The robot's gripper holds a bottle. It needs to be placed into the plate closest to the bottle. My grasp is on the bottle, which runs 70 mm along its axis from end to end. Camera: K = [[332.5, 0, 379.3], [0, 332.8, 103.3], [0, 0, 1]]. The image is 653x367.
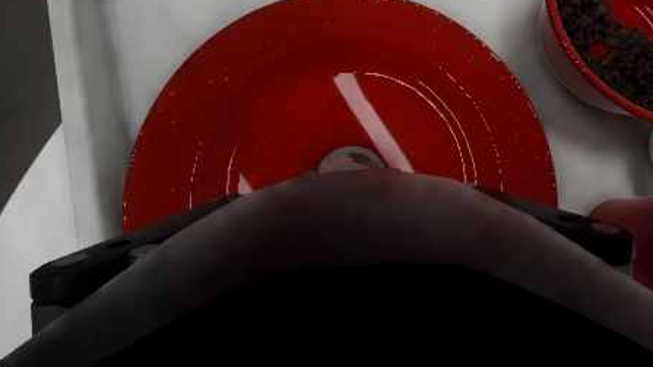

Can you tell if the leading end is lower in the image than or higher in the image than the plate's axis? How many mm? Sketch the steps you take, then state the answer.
Leading end at [351, 182], plate at [354, 177]
Gap along the axis ≈ 5.9 mm
Pushed straight in, it lands at [351, 183]
Its miss has a component of 5.6 px down in the image
Scale that way ≈ 1.62 px/mm
Offset = 5.6 / 1.62 = 3.5 mm
=> Lower, 3.5 mm
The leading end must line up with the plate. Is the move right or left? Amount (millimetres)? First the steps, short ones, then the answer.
Leading end at [351, 182], plate at [354, 177]
Gap along the axis ≈ 5.9 mm
Pushed straight in, it lands at [351, 183]
Its miss has a component of 3.2 px left
Scale that way ≈ 1.58 px/mm
Offset = 3.2 / 1.58 = 2.0 mm
=> Right, 2.0 mm
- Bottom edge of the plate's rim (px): [351, 350]
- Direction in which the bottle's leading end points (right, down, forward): [-0.10, 0.00, 1.00]
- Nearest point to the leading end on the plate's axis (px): [355, 176]
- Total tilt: 16°
